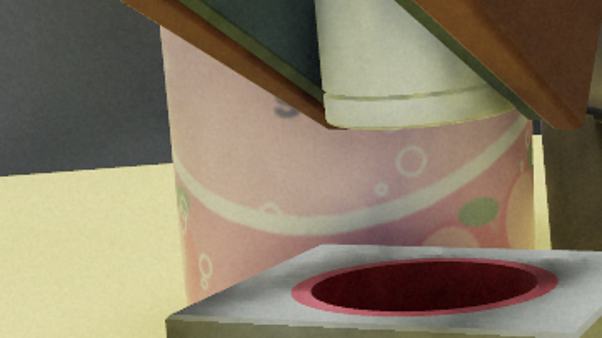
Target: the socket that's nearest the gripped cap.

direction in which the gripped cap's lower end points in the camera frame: [0.10, 0.97, 0.23]

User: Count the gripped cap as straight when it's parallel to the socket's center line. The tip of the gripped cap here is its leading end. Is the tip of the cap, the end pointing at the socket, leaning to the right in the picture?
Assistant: Yes

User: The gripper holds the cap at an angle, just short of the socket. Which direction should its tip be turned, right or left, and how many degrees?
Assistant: Left, 3 degrees
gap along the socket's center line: 23.3 mm
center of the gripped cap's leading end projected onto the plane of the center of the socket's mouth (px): [433, 282]
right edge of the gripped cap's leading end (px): [524, 101]
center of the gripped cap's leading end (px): [425, 111]

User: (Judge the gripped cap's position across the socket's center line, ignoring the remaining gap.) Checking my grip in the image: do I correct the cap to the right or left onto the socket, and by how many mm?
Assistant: Left, 1.2 mm
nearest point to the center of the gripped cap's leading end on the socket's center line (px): [416, 112]
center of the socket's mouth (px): [424, 284]

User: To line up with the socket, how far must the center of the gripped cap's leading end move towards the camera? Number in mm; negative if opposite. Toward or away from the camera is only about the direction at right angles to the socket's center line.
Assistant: 1.3
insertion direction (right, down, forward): [0.04, 0.98, 0.18]
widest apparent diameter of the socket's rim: 228 px
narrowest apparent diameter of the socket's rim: 49 px
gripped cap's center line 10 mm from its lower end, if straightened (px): [422, 35]

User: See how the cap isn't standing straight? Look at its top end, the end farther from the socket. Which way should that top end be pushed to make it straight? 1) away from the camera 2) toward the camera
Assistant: 1
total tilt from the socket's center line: 4 degrees
